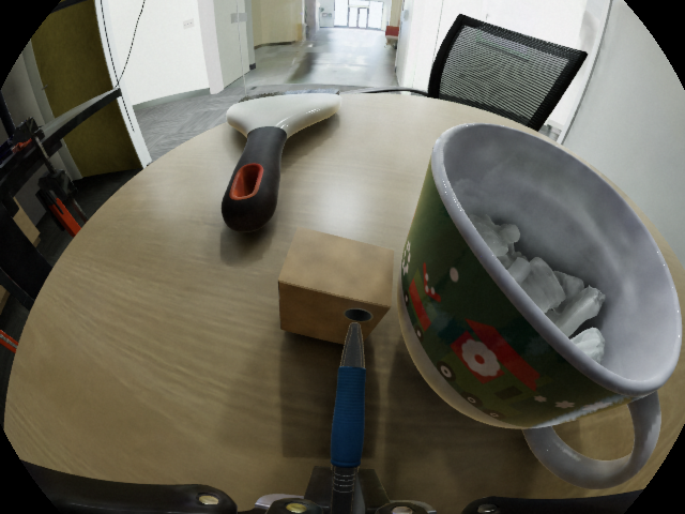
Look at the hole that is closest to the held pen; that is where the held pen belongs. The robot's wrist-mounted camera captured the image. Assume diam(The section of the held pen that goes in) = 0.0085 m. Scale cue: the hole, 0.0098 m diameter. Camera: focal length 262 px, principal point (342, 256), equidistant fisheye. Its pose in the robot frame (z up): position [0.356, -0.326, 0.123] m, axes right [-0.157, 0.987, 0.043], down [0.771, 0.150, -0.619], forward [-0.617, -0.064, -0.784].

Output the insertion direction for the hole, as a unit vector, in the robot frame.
[-1.00, 0.00, 0.00]
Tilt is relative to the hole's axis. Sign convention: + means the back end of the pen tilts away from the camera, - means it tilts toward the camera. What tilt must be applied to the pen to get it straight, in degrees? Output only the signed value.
-11
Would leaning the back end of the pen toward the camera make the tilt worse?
No
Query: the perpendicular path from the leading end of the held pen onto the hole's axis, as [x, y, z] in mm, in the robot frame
[0.0, 0.5, 4.0]
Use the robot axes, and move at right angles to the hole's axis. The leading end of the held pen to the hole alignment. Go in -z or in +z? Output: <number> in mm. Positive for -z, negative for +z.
-4.0
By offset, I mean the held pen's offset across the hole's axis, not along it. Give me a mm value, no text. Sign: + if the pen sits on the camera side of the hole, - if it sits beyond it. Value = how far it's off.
-4.0
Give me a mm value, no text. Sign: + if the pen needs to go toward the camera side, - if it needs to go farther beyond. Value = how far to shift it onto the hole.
4.0
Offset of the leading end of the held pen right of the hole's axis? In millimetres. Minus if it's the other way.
-0.6
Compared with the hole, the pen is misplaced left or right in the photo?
Left
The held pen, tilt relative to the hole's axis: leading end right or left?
Left
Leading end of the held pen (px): (355, 323)
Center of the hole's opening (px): (358, 315)
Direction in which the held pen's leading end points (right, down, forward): [0.08, -0.88, 0.47]
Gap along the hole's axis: 1.7 mm
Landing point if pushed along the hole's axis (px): (355, 319)
